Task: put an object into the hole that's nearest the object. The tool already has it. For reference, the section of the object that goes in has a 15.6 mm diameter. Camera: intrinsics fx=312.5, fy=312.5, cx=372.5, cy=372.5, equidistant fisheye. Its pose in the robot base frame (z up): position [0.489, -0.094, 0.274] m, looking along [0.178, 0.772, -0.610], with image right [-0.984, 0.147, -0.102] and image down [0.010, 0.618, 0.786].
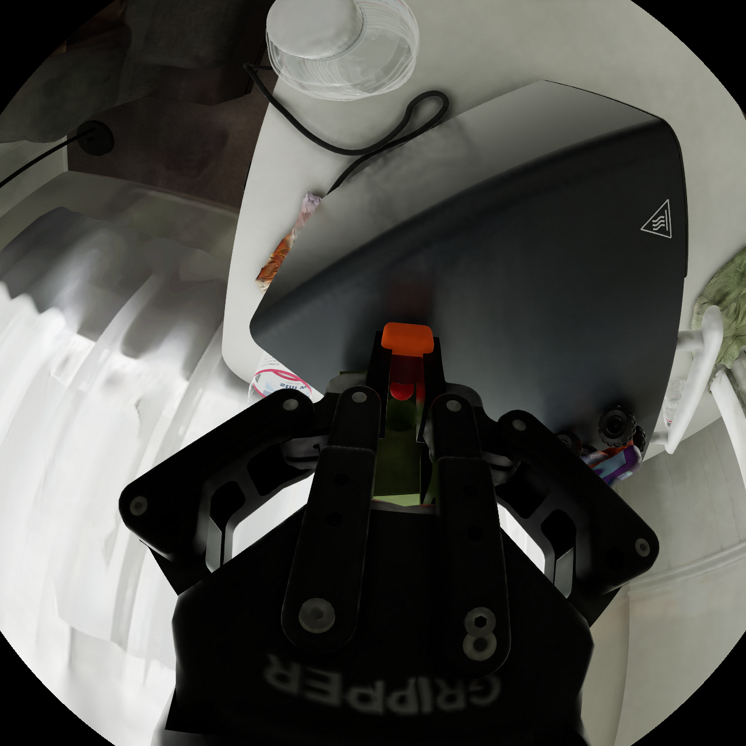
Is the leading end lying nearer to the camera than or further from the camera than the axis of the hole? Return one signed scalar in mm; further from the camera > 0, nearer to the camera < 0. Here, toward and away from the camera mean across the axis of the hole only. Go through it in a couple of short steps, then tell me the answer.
Leading end at x=400, y=398, hole at x=399, y=414
Gap along the axis ≈ 8.2 mm
Pushed straight in, it lands at x=399, y=408
Its miss has a component of 5.7 px further from the camera
Scale that way ≈ 1.95 px/mm
Offset = 5.7 / 1.95 = 2.9 mm
=> 2.9
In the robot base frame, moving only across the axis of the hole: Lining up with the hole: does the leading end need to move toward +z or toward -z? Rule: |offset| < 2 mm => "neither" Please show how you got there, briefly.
Move to the right ≈ 0.3 mm, along [-0.99, 0.15, 0.06]
Move further from the camera ≈ -2.9 mm, along [-0.06, 0.01, -1.00]
z: 0.3 × 0.06 + -2.9 × -1.0 = 2.9 mm
=> +z
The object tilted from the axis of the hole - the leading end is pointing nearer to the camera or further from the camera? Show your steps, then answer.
If it were straight, the object would be seen about 34° from end-on
It's seen about 55° from end-on
Its tail end leans 55 - 34 = 21° further from the camera, so its leading end points nearer to the camera
=> nearer
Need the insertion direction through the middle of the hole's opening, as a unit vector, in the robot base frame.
[0.15, 0.99, 0.00]
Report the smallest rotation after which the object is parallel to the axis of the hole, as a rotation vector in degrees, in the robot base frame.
[-22, 3, 1]
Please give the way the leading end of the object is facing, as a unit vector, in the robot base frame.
[0.15, 0.92, 0.37]
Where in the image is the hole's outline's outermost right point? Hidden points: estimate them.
x=418, y=416
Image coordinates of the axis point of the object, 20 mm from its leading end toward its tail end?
x=405, y=355
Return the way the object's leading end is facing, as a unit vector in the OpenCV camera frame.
[-0.05, 0.86, 0.51]
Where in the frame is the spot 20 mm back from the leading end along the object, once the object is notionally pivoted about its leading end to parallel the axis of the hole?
x=404, y=368
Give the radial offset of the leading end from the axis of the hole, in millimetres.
2.9
